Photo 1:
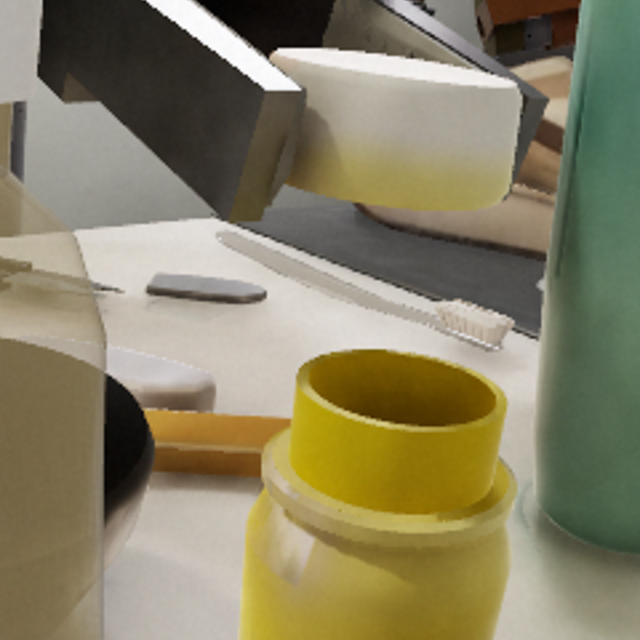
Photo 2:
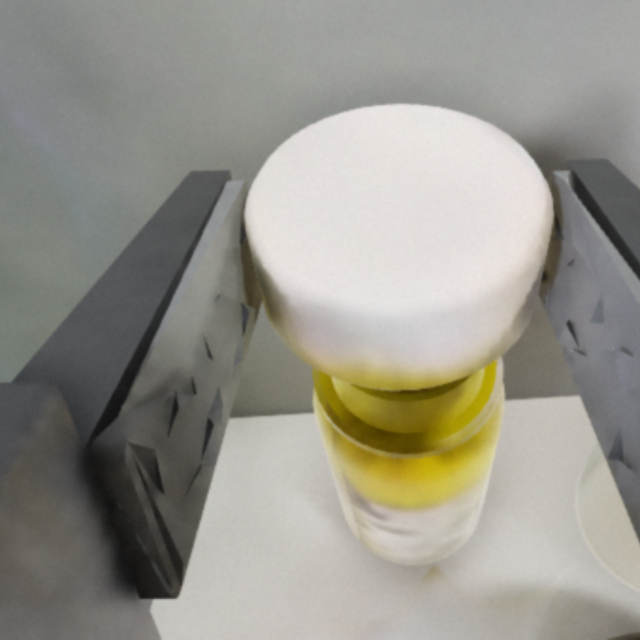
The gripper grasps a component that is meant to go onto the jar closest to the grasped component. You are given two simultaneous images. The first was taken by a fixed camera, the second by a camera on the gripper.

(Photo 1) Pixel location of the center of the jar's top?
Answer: (402, 386)
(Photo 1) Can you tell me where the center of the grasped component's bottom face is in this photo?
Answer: (380, 178)
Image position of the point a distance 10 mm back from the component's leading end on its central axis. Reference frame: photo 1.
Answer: (391, 97)
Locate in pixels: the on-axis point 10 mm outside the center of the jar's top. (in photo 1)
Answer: (414, 308)
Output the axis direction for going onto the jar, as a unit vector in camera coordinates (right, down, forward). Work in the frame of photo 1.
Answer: [-0.12, 0.95, 0.29]
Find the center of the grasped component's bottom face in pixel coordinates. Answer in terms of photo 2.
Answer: (398, 278)
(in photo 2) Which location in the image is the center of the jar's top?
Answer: (405, 326)
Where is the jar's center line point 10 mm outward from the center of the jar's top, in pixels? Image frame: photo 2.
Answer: (403, 287)
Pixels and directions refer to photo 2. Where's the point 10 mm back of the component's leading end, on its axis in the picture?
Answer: (397, 215)
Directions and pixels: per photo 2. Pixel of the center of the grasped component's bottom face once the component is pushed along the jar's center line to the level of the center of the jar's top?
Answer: (403, 379)
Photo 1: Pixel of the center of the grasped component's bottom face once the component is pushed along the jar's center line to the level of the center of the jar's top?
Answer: (357, 360)
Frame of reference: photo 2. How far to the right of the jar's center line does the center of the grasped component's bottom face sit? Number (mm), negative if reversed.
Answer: -1
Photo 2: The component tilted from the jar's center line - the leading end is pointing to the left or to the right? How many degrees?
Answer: 1 degree left
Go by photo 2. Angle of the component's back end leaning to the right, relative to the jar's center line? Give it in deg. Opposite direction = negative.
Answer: +1
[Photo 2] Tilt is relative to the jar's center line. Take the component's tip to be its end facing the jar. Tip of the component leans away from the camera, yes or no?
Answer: No
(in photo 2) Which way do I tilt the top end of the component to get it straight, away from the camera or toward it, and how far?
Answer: Toward the camera, 2 degrees
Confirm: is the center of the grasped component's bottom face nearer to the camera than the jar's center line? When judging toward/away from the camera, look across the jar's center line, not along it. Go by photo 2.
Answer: Yes
